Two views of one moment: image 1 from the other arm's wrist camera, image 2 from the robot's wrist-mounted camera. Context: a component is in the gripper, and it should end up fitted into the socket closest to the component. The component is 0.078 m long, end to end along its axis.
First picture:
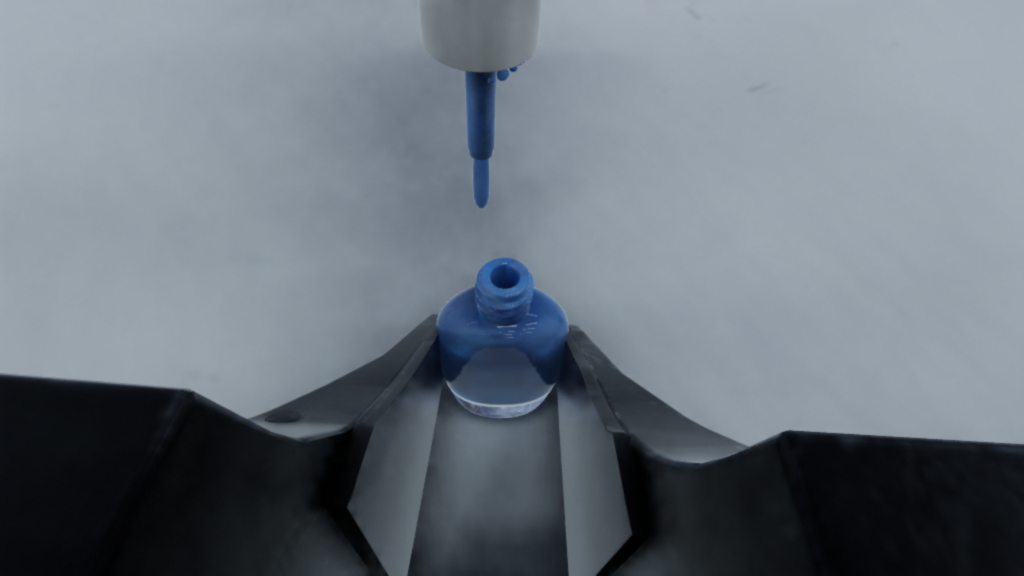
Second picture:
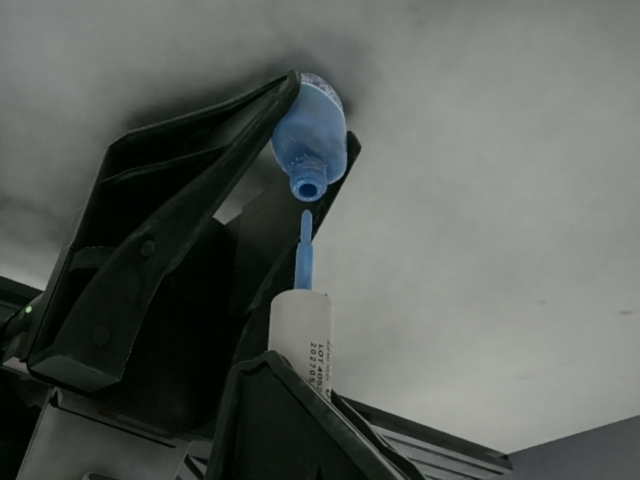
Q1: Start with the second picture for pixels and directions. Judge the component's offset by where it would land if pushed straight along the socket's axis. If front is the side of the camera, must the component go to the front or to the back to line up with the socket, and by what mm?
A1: To the back, 7.0 mm.
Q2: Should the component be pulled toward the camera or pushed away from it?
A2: pushed
